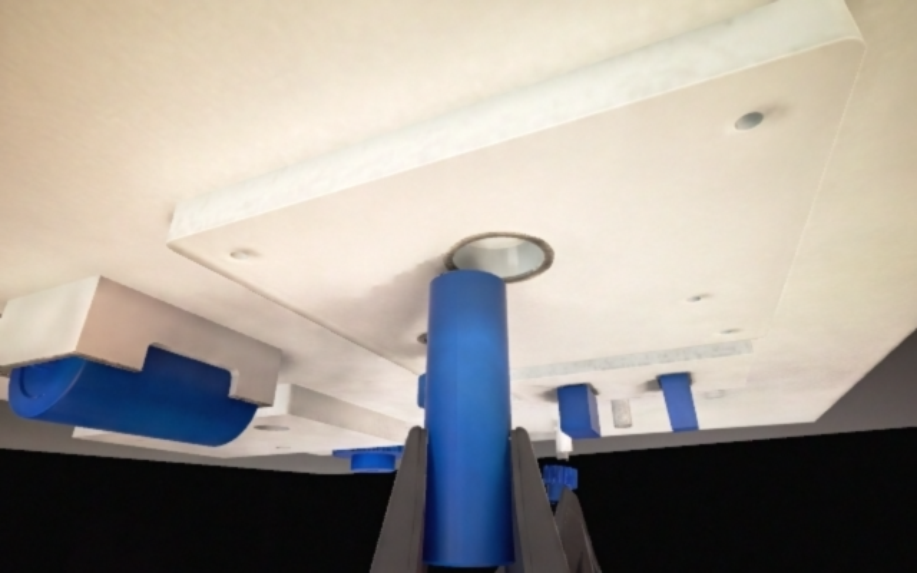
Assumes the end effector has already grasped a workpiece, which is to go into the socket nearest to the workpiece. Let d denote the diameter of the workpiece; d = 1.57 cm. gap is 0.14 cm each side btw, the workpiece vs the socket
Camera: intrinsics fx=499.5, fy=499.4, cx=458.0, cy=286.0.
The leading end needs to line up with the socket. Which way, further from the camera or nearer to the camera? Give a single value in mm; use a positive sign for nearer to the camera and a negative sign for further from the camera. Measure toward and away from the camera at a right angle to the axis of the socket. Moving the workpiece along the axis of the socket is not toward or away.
+1

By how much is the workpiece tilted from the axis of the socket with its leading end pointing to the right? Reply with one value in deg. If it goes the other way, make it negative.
+0.4

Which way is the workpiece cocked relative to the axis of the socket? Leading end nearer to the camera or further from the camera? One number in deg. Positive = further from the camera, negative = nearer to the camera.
-0.6

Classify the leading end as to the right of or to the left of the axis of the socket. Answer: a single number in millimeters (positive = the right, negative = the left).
-6

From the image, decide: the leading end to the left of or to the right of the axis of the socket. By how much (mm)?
left, 6 mm

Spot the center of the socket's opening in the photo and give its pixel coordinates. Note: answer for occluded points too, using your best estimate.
[498, 260]

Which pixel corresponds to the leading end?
[467, 285]

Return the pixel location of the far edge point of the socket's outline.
[497, 280]

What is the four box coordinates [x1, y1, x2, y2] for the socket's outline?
[452, 237, 544, 280]

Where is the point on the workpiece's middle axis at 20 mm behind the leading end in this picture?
[467, 383]

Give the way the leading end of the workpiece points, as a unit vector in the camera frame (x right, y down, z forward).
[0.01, -0.91, 0.42]

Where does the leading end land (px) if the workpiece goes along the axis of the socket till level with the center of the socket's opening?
[467, 264]

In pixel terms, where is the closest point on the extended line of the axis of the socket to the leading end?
[498, 281]
